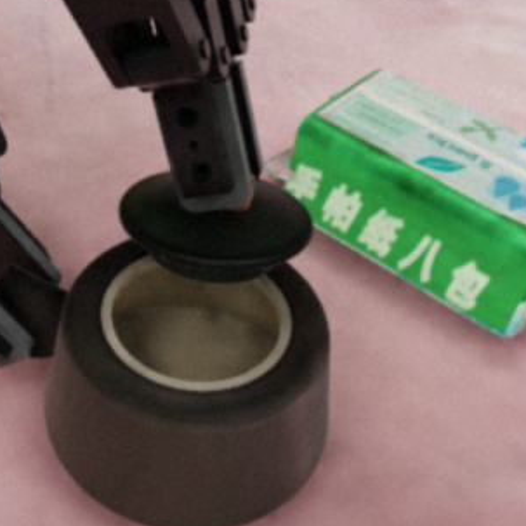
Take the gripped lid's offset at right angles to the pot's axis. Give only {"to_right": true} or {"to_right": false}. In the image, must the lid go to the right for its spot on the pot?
{"to_right": false}
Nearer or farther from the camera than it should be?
farther
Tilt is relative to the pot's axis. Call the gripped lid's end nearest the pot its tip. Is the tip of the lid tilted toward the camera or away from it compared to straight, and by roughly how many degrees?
Toward the camera, 13°
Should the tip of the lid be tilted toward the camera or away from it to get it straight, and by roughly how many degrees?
Away from the camera, 13°
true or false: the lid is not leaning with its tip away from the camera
true
